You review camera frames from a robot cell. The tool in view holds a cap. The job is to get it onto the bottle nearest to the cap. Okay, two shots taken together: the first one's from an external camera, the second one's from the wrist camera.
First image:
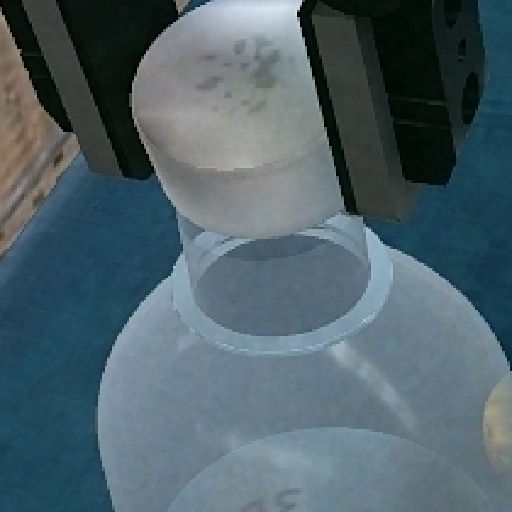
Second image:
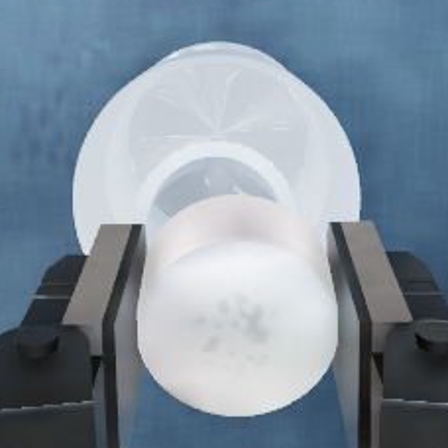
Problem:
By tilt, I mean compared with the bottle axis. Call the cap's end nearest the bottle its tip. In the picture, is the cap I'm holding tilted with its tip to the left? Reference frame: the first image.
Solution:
No
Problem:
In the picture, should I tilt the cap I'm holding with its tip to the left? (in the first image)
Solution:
Yes
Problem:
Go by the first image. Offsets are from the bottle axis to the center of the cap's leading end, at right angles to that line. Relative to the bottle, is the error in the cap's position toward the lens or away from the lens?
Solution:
Toward the lens
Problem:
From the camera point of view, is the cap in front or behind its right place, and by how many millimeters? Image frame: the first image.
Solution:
In front, 4.7 mm
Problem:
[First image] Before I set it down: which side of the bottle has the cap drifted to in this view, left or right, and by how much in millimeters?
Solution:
Right, 1.5 millimeters
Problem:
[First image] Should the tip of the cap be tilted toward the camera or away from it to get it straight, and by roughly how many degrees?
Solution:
Toward the camera, 13°
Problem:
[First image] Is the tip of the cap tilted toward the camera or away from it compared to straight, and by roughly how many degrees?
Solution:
Away from the camera, 13°
